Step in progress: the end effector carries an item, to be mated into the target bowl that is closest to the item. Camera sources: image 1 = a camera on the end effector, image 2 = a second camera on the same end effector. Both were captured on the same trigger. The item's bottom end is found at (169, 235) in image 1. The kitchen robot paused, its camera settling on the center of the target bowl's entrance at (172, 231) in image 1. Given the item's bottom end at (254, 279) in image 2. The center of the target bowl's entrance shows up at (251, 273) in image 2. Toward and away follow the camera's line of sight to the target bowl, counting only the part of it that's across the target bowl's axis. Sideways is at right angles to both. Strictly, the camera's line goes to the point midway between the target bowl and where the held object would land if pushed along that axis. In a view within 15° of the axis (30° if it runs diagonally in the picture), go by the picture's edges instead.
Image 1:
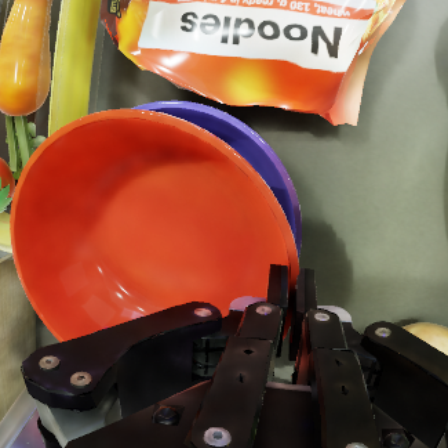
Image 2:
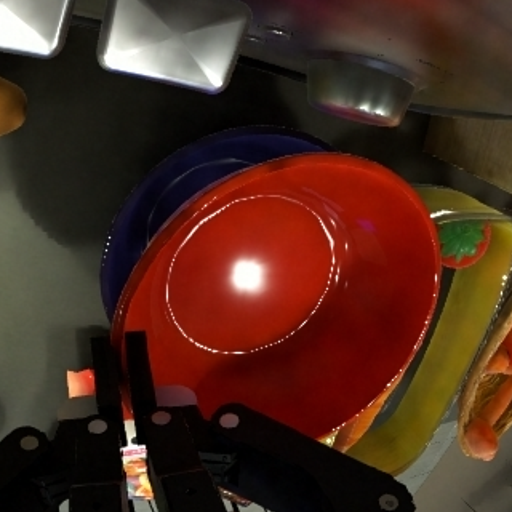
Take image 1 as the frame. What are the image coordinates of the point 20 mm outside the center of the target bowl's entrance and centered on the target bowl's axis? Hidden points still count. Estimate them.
(160, 243)

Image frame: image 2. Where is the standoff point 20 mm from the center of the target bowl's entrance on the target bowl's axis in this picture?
(266, 296)

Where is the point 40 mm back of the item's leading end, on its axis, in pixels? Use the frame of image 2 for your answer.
(291, 326)

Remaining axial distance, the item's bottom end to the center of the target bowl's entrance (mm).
6 mm

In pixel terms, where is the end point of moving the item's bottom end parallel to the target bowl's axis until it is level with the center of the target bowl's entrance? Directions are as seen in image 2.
(250, 273)

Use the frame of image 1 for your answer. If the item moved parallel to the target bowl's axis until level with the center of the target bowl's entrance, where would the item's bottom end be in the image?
(173, 231)

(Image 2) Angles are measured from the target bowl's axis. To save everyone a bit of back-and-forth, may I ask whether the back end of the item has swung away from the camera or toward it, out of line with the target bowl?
Toward

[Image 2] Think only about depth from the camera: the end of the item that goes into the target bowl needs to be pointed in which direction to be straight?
Toward the camera

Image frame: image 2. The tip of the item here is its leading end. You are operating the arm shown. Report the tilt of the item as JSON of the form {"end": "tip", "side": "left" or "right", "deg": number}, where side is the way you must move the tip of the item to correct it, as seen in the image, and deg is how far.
{"end": "tip", "side": "right", "deg": 2}

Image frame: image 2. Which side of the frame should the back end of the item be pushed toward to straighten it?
Left

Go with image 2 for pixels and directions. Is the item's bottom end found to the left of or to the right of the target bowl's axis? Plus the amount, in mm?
0 mm

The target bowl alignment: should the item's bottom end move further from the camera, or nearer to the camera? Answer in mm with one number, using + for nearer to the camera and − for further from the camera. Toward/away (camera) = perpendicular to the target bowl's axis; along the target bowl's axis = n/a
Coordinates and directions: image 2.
-1
